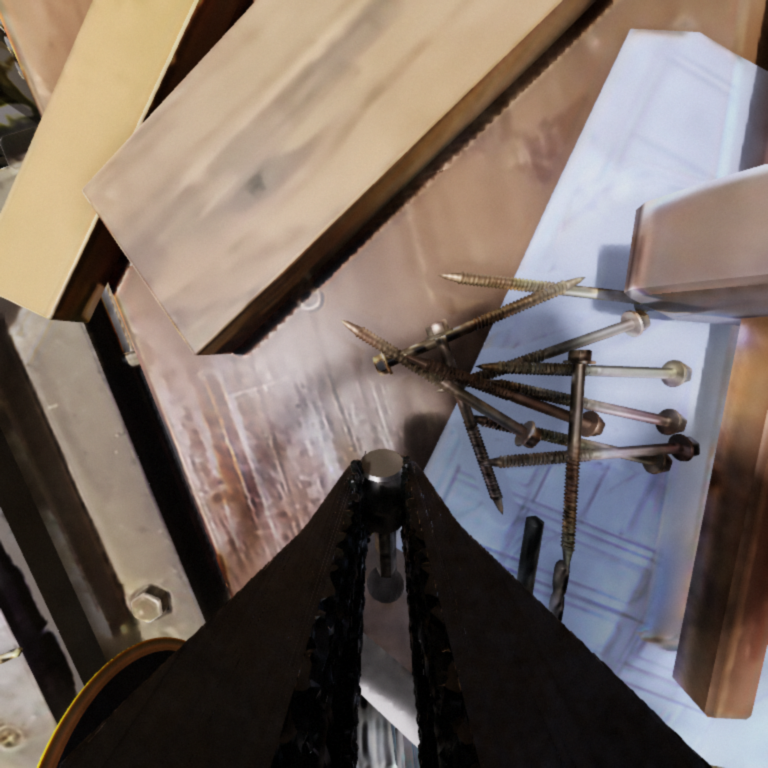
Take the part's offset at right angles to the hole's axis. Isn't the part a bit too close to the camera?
Yes
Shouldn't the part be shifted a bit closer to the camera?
No
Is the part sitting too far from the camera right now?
No
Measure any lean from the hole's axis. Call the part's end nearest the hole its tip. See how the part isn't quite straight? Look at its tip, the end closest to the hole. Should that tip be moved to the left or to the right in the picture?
Left
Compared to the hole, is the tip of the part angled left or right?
Right.
